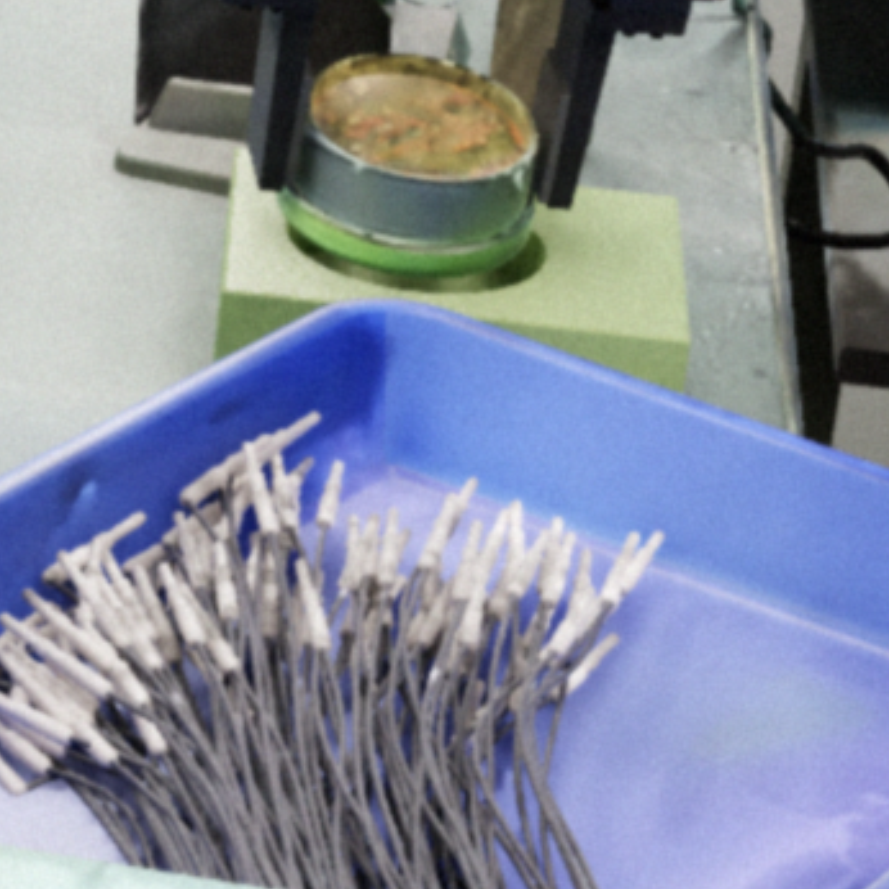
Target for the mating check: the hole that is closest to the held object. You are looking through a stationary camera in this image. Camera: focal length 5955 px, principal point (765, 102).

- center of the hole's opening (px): (416, 239)
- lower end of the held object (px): (402, 207)
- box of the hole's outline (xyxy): [286, 187, 546, 293]
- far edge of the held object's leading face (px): (412, 139)
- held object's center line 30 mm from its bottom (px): (420, 119)
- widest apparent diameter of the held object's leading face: 259 px
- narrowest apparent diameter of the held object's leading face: 139 px
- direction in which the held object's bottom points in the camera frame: [-0.20, 0.83, 0.51]
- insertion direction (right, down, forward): [-0.14, 0.92, 0.36]
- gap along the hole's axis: 7 mm
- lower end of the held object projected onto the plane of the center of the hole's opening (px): (399, 230)
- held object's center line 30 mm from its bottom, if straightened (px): (414, 110)
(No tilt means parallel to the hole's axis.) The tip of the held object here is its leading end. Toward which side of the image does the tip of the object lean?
Left
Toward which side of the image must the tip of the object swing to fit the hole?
Right
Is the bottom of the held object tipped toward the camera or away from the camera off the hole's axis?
away
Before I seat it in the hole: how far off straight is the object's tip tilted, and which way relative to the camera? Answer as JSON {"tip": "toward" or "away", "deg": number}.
{"tip": "away", "deg": 10}
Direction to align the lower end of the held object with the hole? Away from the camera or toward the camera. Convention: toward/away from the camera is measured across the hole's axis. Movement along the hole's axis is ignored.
toward
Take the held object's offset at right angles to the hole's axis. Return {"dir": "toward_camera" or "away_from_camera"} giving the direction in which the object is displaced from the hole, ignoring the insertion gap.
{"dir": "away_from_camera"}
